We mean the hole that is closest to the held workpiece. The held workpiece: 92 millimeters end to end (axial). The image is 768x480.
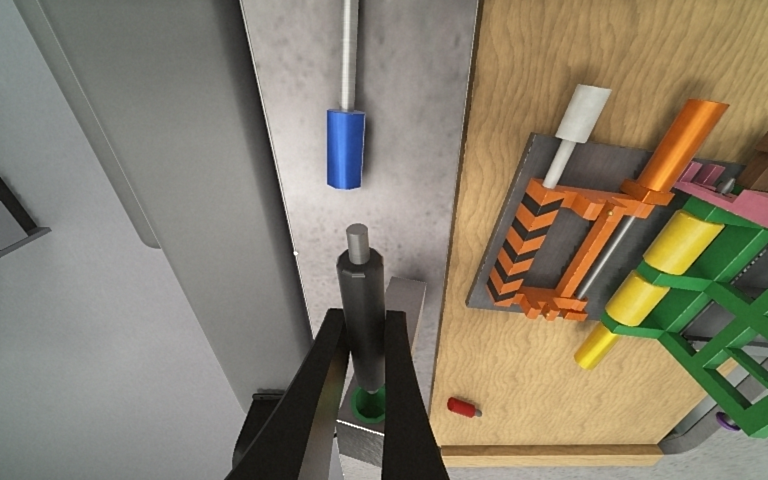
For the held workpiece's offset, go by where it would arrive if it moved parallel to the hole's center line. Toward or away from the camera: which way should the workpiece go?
Away from the camera
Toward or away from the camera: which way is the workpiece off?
Toward the camera
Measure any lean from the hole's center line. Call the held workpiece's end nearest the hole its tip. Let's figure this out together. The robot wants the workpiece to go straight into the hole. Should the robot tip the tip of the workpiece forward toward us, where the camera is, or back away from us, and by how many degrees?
Forward toward us, 6 degrees.
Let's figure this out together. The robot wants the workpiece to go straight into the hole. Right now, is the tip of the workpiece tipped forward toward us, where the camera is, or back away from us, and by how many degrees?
Back away from us, 6 degrees.
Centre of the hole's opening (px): (371, 400)
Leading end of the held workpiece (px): (372, 387)
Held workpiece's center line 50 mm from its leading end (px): (366, 322)
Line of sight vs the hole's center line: 29 degrees
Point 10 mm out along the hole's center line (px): (372, 389)
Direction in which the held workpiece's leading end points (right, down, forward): [0.02, 0.79, 0.62]
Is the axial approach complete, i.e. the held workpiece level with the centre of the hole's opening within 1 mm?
No
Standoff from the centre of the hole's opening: 14.8 mm
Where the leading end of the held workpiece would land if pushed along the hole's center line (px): (372, 404)
